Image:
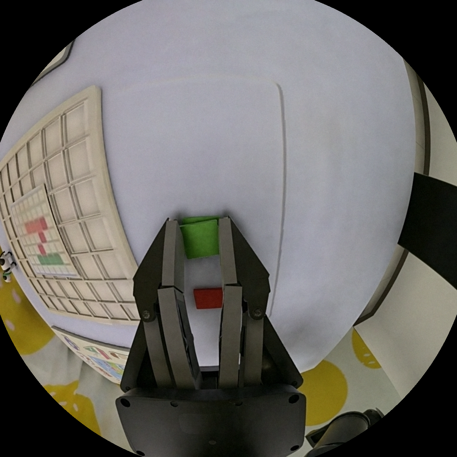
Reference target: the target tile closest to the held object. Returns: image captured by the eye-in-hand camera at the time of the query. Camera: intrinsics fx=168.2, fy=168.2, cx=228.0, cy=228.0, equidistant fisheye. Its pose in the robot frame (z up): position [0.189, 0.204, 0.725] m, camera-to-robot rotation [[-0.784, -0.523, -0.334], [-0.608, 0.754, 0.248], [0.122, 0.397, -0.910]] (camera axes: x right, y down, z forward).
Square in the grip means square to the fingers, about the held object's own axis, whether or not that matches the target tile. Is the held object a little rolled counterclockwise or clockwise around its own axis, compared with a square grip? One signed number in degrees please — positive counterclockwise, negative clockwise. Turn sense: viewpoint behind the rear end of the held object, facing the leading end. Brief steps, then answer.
Across its leading end, its midline runs from (183, 242) to (219, 236)
Square in the fingers, that would run from (182, 240) to (220, 238)
So it's rolled about 8° counterclockwise
Answer: +8
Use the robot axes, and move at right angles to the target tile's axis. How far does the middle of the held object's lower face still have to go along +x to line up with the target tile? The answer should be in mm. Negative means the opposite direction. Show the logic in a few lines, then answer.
Move right ≈ 0.5 mm, along [-0.85, -0.52, 0.00]
Move farther from the camera ≈ -2.0 mm, along [-0.52, 0.85, 0.00]
x: 0.5 × -0.85 + -2.0 × -0.52 = 0.6 mm
Answer: +0.6
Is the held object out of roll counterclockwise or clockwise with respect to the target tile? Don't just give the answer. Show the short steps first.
Across its leading end, its midline runs from (183, 242) to (219, 236)
Matched to the target tile, that would run from (182, 240) to (220, 238)
So it's rolled about 8° counterclockwise
Answer: counterclockwise
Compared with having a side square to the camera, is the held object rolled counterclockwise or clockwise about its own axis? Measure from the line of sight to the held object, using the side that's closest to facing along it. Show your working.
Across its leading end, its midline runs from (183, 242) to (219, 236)
Square to the camera, that would run from (182, 237) to (219, 240)
So it's rolled about 16° counterclockwise
Answer: counterclockwise
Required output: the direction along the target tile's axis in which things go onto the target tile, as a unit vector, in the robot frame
[0.00, 0.00, -1.00]
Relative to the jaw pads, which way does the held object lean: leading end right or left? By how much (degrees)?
Hard to tell from this view: probably between 46° left and 8° right. I'd look again from closer, or from another side.
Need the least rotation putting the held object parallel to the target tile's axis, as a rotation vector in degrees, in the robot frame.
[2, 0, 0]
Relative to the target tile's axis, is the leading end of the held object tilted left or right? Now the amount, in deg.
right, 1°
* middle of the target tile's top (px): (202, 235)
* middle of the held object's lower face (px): (201, 239)
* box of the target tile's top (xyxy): [181, 216, 221, 251]
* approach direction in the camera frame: [-0.12, -0.40, 0.91]
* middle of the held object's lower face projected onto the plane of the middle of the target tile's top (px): (201, 237)
